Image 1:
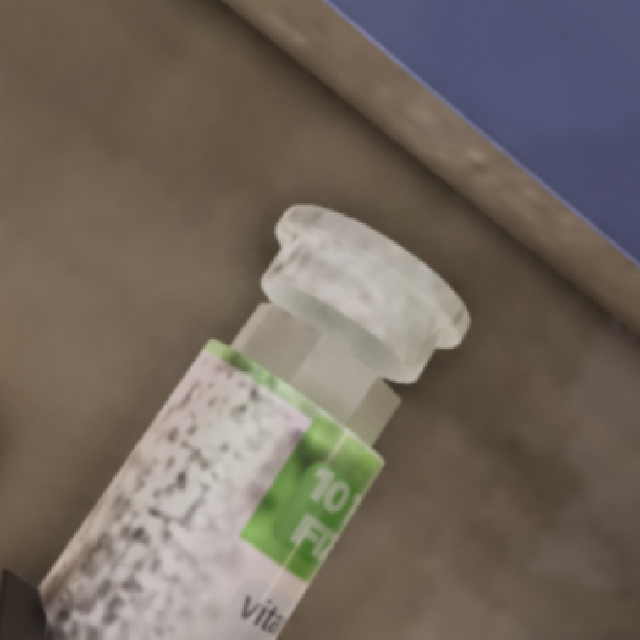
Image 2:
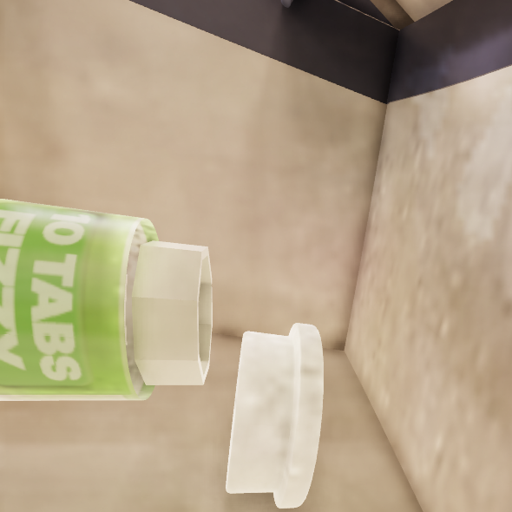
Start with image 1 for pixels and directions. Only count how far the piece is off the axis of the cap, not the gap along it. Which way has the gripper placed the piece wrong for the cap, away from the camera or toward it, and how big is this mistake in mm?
Toward the camera, 16.4 mm.
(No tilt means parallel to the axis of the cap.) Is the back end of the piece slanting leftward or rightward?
It slants leftward.
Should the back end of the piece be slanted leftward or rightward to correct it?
It should be slanted rightward.
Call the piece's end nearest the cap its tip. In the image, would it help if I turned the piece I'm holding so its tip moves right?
No
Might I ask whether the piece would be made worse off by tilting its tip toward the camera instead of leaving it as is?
Yes
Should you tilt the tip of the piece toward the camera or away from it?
away
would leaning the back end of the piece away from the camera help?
no
